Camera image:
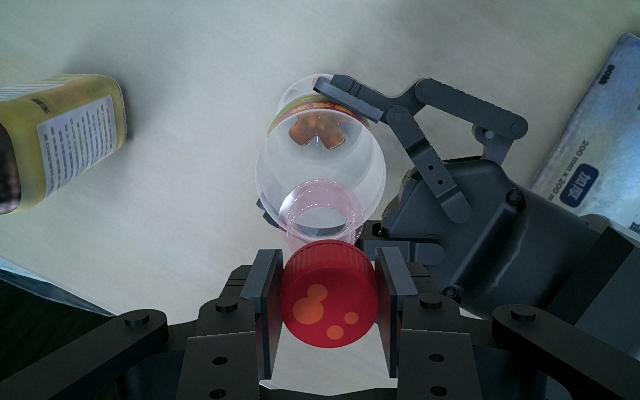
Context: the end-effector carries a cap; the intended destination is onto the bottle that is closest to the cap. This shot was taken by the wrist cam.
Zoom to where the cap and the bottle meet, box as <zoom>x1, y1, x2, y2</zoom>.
<zoom>190, 140, 410, 360</zoom>
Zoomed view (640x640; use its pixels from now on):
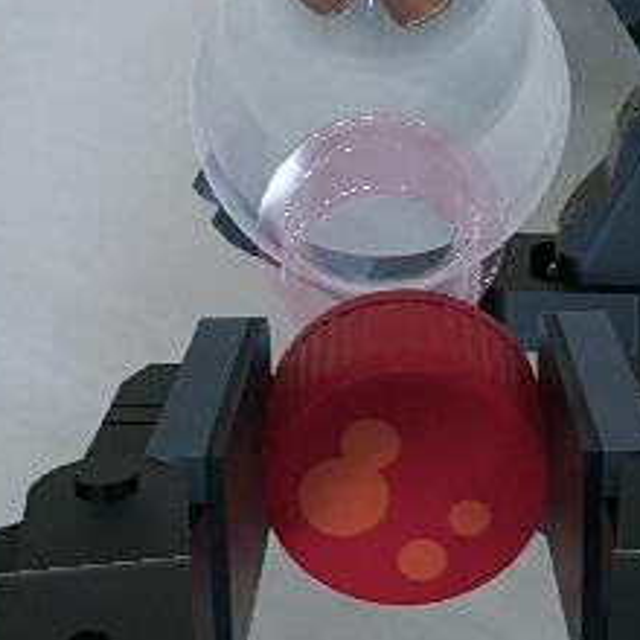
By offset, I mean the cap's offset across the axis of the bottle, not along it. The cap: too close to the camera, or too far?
Too far
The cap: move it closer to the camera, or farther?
Closer
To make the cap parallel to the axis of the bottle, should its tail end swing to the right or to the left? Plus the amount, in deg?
Right, 1 degree
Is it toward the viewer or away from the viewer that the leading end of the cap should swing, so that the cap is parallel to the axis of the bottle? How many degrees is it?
0 degrees
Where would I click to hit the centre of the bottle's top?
(381, 278)
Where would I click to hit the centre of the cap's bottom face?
(403, 411)
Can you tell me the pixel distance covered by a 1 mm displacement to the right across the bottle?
8.1
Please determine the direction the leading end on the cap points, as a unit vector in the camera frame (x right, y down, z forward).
[0.00, -0.34, 0.94]
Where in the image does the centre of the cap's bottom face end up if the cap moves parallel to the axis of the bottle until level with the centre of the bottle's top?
(396, 310)
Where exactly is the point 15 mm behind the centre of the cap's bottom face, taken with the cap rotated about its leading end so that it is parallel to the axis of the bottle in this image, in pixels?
(409, 485)
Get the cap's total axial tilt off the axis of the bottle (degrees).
1 degree
